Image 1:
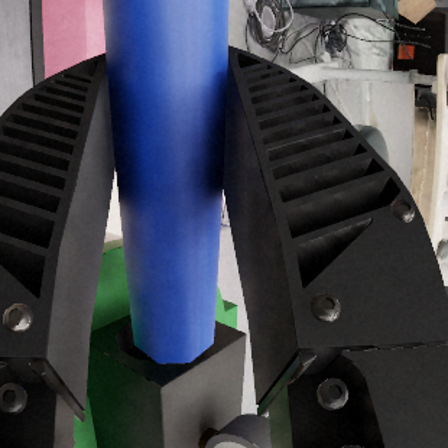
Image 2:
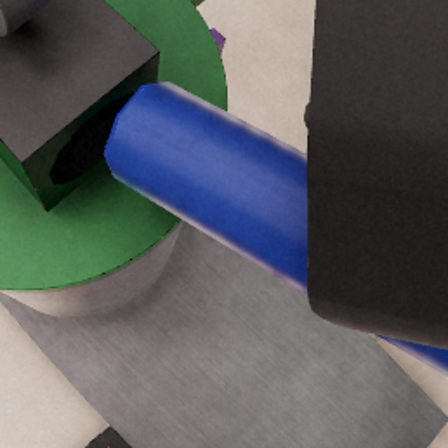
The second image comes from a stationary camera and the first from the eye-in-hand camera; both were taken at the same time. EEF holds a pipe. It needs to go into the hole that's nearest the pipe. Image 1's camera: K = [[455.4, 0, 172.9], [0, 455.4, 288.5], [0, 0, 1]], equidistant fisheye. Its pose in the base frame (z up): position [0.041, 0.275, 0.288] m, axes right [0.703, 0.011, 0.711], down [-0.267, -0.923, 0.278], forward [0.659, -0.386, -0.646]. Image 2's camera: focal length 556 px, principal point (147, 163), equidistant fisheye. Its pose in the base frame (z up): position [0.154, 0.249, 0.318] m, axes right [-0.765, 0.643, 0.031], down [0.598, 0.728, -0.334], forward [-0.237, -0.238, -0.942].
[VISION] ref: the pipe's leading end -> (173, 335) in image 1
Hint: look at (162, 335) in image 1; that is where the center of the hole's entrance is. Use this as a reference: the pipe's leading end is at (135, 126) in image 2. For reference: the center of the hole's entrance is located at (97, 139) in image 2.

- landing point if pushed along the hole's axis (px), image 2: (114, 105)
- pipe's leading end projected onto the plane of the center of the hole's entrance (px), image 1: (174, 355)
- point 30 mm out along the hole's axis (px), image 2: (186, 231)
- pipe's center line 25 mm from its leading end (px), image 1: (172, 267)
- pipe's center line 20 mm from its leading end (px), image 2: (213, 170)
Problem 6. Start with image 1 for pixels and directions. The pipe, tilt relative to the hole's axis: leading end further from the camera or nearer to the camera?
further
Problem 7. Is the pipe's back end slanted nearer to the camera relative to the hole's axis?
yes
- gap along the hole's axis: 7 mm
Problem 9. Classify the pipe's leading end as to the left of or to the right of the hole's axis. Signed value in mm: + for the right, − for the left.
3
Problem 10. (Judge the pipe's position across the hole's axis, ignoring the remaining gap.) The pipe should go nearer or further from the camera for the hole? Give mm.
Further, 12 mm.
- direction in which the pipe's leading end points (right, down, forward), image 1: [0.02, 0.75, 0.66]
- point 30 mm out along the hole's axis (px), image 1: (159, 245)
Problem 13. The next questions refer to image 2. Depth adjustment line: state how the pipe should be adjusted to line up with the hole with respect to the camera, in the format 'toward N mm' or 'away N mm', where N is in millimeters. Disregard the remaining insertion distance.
away 9 mm
